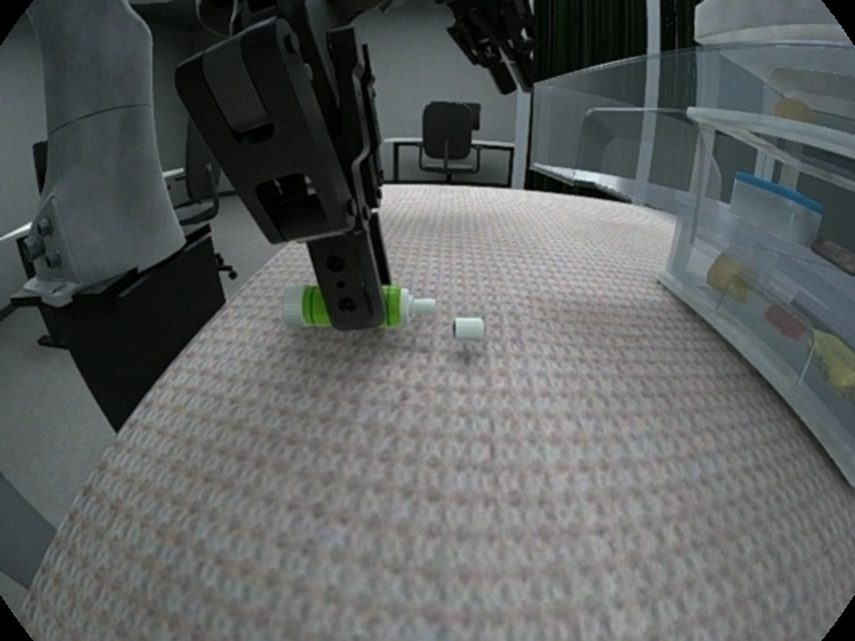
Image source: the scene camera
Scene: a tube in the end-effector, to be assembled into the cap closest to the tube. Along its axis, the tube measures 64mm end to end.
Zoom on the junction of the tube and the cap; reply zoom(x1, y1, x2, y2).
zoom(360, 220, 500, 360)
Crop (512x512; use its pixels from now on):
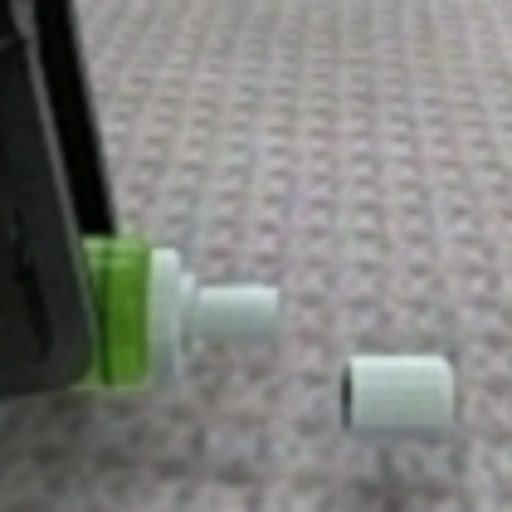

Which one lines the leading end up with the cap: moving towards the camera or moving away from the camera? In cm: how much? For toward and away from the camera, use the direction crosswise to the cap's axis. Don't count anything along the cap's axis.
Hard to tell from this view: probably between 1.30 cm towards and 0.90 cm away. I'd look again from closer, or from another side.

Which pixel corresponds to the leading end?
(276, 315)

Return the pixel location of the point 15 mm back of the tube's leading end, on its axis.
(145, 313)

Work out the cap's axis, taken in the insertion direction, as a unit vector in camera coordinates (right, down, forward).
[1.00, 0.01, 0.02]

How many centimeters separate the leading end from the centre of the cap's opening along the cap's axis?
0.78 cm

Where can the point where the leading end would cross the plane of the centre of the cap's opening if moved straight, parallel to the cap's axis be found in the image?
(343, 316)

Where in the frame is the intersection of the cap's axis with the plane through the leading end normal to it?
(277, 397)
